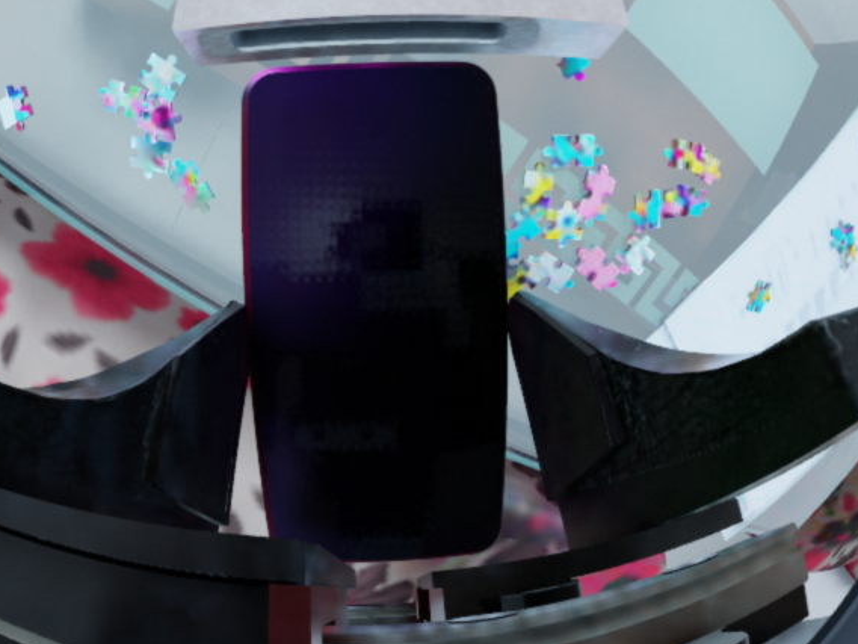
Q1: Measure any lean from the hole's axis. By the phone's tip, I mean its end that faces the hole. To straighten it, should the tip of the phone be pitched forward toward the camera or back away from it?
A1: The tip should be pitched back away from the camera.
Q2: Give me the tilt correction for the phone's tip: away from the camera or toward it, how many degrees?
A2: Away from the camera, 7°
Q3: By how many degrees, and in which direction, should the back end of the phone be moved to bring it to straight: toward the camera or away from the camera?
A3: 7°, toward the camera
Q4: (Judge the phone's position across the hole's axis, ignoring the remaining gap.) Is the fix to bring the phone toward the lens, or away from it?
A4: Toward the lens, 12.7 mm.
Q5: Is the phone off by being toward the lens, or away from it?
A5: Away from the lens, 12.7 mm.
